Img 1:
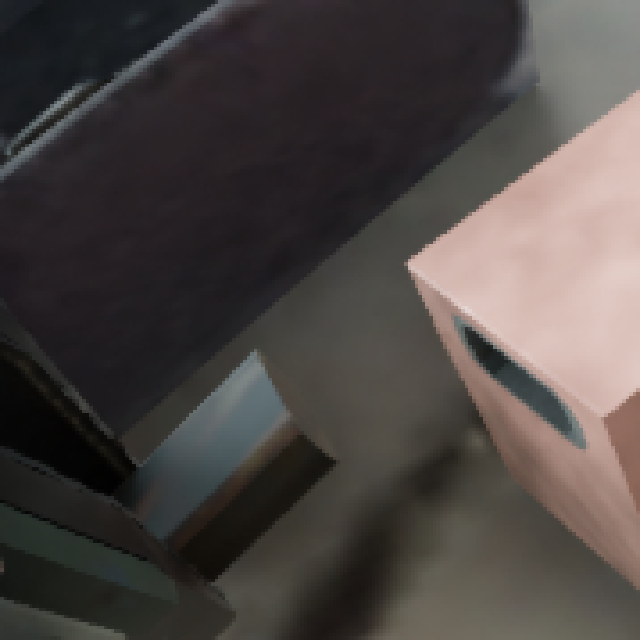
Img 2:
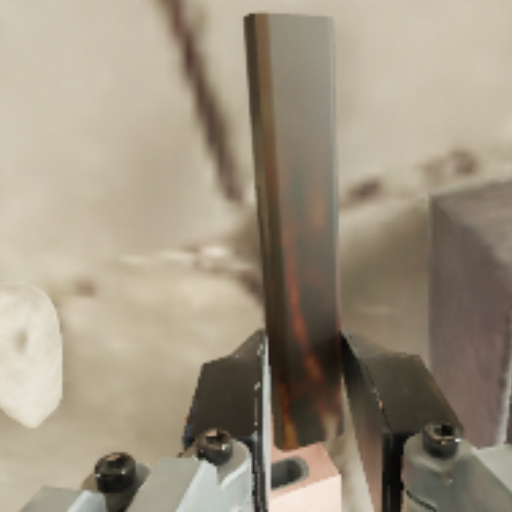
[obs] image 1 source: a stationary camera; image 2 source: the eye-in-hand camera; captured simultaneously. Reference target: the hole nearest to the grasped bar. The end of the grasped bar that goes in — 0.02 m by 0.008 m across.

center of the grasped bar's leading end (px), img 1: (296, 403)
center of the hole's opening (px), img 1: (517, 380)
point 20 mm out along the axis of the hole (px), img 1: (382, 487)
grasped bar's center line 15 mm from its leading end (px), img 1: (205, 491)
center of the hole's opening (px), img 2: (269, 477)
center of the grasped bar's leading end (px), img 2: (308, 437)
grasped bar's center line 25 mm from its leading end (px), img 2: (304, 351)
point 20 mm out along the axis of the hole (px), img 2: (263, 431)
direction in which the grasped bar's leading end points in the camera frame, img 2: [0.06, 0.95, 0.32]
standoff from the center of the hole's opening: 21.8 mm
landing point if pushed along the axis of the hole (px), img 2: (311, 489)
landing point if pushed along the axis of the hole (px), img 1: (444, 290)
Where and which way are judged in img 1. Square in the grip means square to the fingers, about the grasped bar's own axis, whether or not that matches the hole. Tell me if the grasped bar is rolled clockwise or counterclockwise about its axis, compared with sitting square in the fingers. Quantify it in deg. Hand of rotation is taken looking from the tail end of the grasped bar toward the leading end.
25 degrees counterclockwise
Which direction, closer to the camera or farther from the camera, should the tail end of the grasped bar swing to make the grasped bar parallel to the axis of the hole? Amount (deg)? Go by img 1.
14 degrees closer
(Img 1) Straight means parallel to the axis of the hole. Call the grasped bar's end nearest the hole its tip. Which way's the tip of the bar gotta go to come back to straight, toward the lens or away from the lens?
Away
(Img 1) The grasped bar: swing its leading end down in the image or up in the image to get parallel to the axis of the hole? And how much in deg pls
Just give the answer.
6 degrees down
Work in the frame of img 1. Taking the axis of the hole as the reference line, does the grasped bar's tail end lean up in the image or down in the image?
down
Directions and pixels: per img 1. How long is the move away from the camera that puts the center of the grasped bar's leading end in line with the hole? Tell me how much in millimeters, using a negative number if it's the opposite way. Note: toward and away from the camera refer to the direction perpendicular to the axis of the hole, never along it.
-1.2
